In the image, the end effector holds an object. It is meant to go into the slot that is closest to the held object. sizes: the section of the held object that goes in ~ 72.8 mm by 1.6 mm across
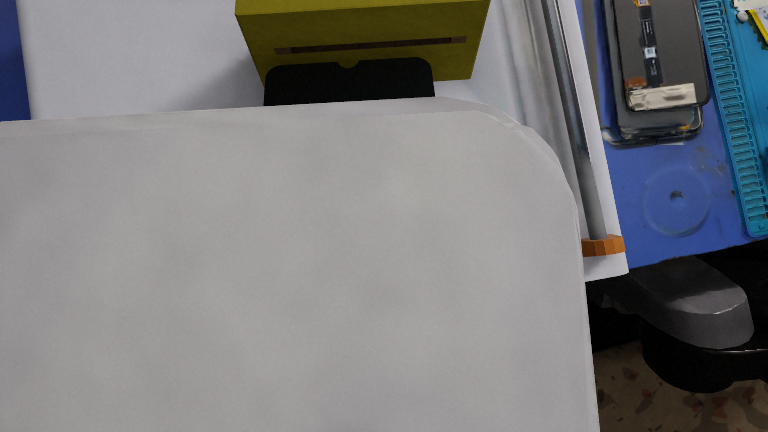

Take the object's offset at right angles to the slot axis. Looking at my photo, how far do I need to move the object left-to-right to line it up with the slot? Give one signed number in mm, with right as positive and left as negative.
+11 mm
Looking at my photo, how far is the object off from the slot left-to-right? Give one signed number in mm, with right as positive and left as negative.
-11 mm
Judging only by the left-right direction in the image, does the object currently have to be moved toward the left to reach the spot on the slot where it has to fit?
No
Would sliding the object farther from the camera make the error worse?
No
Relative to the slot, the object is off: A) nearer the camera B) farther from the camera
A
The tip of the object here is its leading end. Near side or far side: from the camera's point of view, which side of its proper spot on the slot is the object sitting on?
Near side
